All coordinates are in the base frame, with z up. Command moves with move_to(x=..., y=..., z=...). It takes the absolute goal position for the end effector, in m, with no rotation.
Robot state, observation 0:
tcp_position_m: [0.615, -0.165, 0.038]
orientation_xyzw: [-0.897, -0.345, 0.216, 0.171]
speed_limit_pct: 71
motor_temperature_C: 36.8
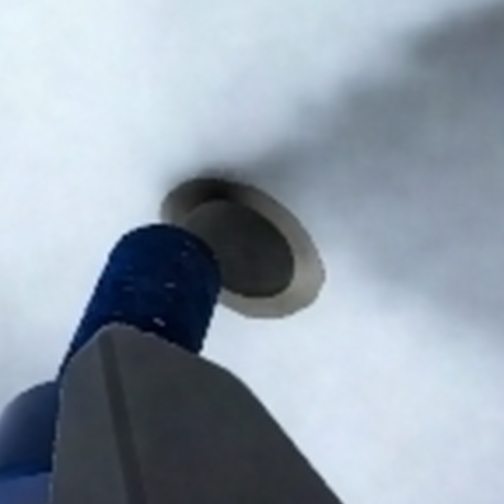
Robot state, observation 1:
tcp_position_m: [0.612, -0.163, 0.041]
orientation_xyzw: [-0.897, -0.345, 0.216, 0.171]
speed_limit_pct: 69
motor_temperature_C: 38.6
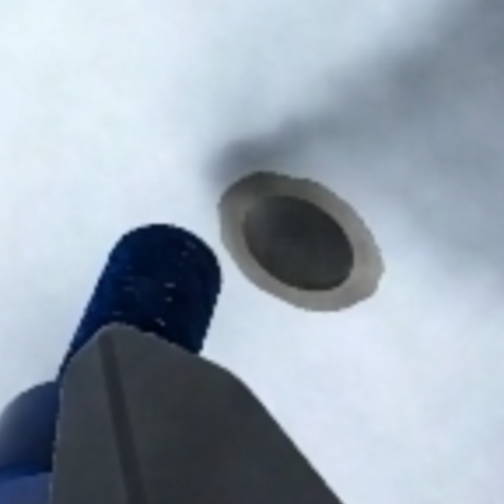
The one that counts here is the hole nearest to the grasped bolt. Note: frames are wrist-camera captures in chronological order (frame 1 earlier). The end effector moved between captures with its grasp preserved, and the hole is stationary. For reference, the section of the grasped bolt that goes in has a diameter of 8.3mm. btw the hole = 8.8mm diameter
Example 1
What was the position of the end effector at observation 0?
[0.615, -0.165, 0.038]
